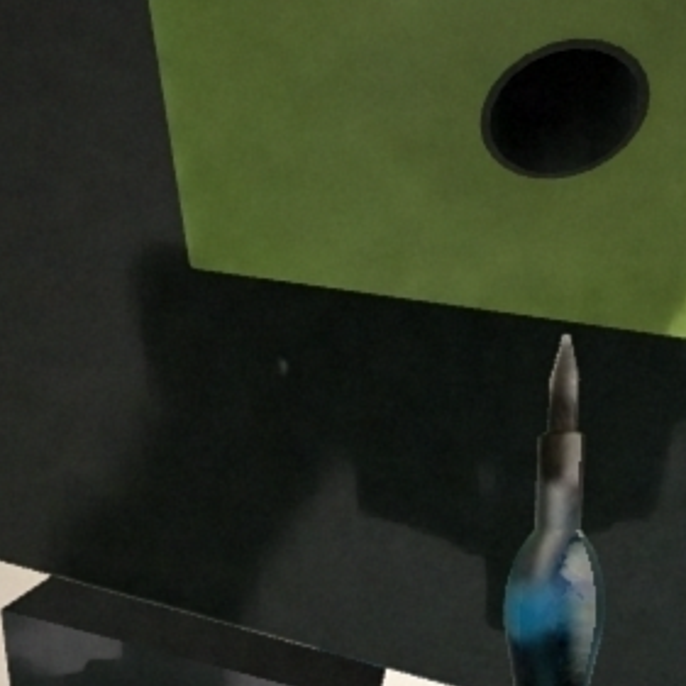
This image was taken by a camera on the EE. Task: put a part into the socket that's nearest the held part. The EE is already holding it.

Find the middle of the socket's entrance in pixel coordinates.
[563, 118]
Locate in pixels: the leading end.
[566, 335]
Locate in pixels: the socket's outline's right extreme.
[639, 104]
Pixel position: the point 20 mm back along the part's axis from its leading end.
[558, 505]
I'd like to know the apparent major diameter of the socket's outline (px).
157
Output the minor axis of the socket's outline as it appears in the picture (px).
117
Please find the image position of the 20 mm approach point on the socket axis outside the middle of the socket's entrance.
[569, 307]
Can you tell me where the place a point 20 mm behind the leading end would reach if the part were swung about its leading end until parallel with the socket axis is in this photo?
[572, 502]
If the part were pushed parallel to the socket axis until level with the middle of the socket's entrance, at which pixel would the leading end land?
[560, 132]
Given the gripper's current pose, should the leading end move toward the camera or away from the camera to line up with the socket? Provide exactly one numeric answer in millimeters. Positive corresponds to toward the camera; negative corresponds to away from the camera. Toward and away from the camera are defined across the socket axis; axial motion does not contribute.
2.0
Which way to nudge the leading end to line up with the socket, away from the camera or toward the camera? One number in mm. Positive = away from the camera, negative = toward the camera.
-2.0
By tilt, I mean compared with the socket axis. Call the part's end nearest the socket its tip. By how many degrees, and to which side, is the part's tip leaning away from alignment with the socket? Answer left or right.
5 degrees, right
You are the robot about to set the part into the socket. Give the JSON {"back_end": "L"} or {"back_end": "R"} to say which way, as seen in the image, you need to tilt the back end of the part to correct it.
{"back_end": "R"}
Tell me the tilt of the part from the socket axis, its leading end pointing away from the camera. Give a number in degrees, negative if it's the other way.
-10
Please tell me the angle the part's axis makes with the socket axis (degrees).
12
